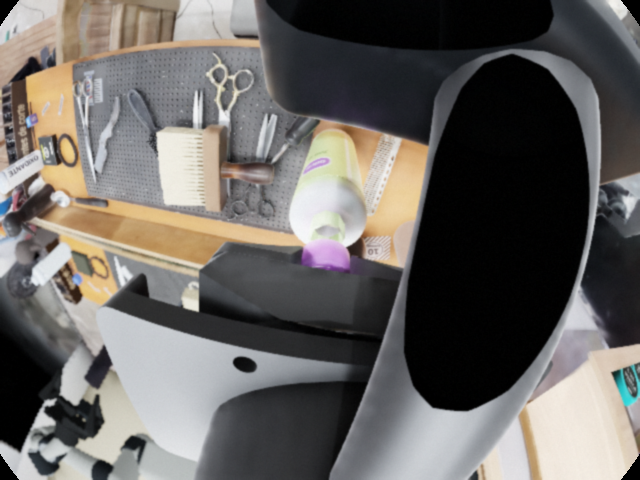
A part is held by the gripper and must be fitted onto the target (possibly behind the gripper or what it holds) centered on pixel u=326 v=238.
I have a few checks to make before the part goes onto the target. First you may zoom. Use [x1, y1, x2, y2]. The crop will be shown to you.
[270, 200, 370, 300]
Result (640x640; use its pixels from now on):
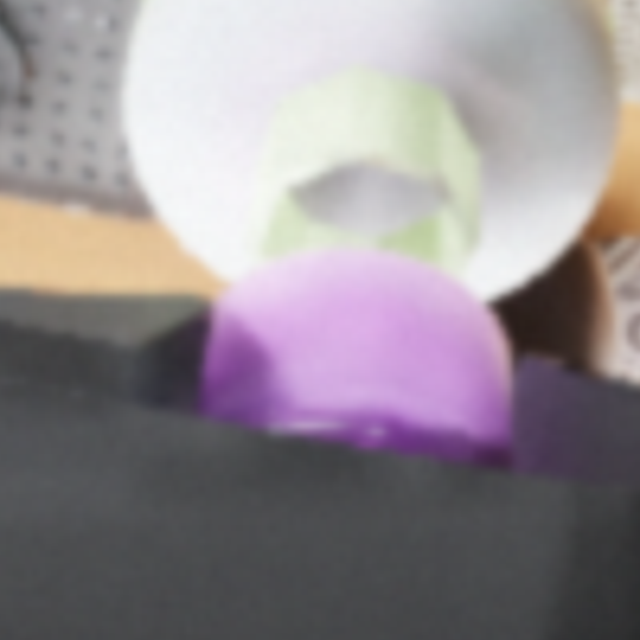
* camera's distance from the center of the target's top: 16.0 cm
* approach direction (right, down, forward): [0.06, -0.59, 0.81]
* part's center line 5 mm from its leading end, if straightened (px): (349, 394)
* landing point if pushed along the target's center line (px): (360, 250)
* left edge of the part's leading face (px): (194, 346)
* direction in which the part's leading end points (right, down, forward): [0.06, -0.68, 0.73]
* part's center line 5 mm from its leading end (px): (349, 399)
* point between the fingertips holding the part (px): (351, 397)
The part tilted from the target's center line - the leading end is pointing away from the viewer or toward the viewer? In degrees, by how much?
7° toward
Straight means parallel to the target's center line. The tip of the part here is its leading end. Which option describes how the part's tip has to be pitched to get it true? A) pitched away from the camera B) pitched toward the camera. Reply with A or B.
A
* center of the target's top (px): (361, 246)
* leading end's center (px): (352, 357)
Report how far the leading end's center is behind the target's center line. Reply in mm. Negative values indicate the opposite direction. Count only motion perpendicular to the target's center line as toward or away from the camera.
0.5
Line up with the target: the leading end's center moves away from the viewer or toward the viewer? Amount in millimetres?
0.5 mm toward
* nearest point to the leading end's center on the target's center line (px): (353, 353)
